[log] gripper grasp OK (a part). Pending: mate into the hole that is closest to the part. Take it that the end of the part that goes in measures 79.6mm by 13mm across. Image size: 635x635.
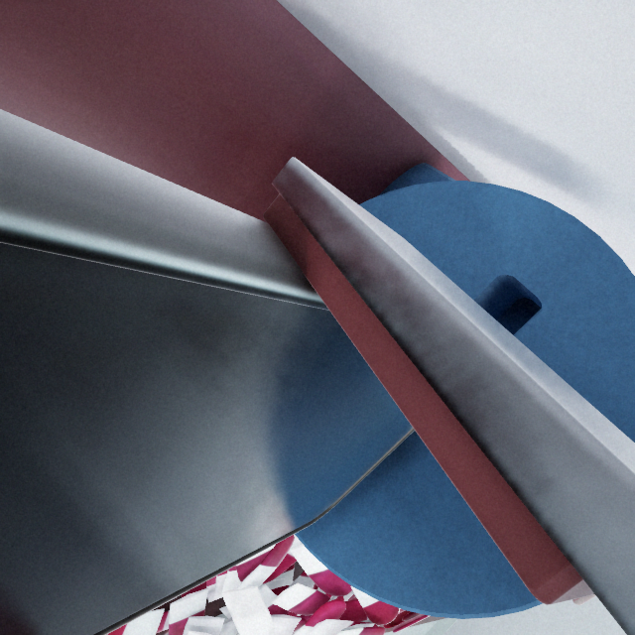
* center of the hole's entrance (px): [422, 386]
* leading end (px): [394, 420]
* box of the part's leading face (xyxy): [306, 322, 495, 511]
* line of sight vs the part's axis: 20 deg
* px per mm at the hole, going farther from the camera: 3.3
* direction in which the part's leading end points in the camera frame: [0.45, 0.08, 0.89]
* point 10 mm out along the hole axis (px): [411, 385]
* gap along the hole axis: 3 mm
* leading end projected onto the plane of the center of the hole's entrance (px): [398, 420]
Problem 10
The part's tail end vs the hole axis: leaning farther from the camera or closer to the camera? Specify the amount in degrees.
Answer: 1 deg closer
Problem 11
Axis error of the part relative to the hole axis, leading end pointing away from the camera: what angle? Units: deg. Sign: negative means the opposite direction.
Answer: 1
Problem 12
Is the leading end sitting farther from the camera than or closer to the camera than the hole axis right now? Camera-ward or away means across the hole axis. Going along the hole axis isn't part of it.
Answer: farther
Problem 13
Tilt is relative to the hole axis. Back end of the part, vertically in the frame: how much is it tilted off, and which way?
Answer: 4°, down
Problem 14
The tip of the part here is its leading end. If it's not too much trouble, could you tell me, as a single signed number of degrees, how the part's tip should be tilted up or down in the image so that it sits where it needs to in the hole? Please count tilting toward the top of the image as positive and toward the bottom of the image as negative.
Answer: -4°
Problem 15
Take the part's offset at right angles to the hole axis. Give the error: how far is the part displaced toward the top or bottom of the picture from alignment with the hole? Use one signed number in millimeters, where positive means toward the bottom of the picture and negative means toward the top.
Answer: +10 mm
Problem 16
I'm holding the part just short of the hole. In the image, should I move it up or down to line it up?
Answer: up
